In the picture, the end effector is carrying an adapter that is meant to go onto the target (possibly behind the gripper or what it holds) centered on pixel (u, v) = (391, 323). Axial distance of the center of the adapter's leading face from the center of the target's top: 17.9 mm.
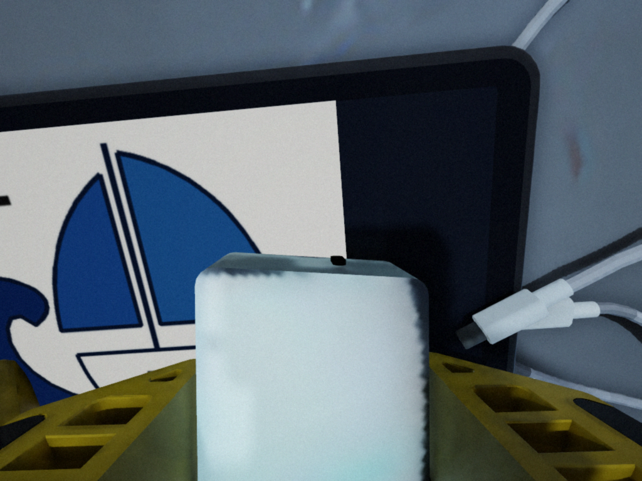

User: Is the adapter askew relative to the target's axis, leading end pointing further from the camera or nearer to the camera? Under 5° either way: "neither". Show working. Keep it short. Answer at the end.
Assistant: Leading end at [312, 348]
20 mm back along its center line: [316, 383]
If it were straight, that would be at [310, 399]
The difference has a component of 13.7 px nearer to the camera
At about 3.59 px/mm, that's 13.7 / 3.59 = 3.8 mm
Its back end leans asin(3.8 / 20) = 11° that way, so its leading end points further from the camera
Answer: further
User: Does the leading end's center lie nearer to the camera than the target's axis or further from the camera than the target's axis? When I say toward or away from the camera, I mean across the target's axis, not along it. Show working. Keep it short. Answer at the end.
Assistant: Leading end at [312, 348], target at [391, 323]
Gap along the axis ≈ 17.9 mm
Pushed straight on, it lands at [313, 316]
Its miss has a component of 18.8 px nearer to the camera
Scale that way ≈ 2.62 px/mm
Offset = 18.8 / 2.62 = 7.2 mm
Answer: nearer
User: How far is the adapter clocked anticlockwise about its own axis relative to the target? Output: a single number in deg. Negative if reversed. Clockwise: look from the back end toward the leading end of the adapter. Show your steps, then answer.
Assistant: Across its leading end, its midline runs from [220, 349] to [401, 346]
Matched to the target, that would run from [221, 360] to [401, 336]
So it's rolled about 7° clockwise
Answer: -7
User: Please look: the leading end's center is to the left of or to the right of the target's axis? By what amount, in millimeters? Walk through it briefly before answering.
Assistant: Leading end at [312, 348], target at [391, 323]
Gap along the axis ≈ 17.9 mm
Pushed straight on, it lands at [313, 316]
Its miss has a component of 75.8 px to the left
Scale that way ≈ 2.97 px/mm
Offset = 75.8 / 2.97 = 25.5 mm
Answer: left, 25.5 mm
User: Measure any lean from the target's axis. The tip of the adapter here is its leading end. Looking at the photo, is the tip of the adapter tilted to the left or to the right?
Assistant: To the left.
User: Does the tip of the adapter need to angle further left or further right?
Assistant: Further right
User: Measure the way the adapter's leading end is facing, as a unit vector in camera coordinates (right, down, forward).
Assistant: [-0.07, -0.10, 0.99]
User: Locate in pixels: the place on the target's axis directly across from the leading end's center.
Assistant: [403, 356]
